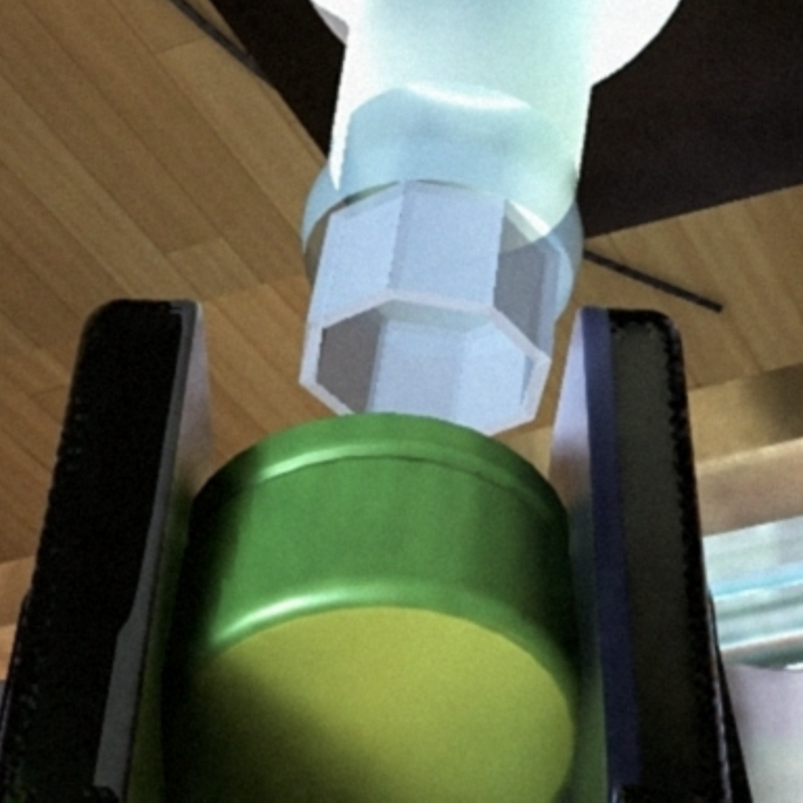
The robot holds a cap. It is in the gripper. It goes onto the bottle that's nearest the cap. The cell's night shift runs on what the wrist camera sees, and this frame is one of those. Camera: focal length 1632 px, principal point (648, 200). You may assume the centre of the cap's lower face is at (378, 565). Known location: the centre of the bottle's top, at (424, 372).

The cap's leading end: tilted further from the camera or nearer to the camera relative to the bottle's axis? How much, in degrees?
15° further
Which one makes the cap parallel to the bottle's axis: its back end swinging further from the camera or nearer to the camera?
further
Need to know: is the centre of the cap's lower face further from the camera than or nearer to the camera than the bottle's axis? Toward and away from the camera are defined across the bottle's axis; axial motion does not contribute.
nearer
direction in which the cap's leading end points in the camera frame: [-0.11, -0.53, 0.84]
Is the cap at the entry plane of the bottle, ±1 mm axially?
no
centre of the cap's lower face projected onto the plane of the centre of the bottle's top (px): (424, 275)
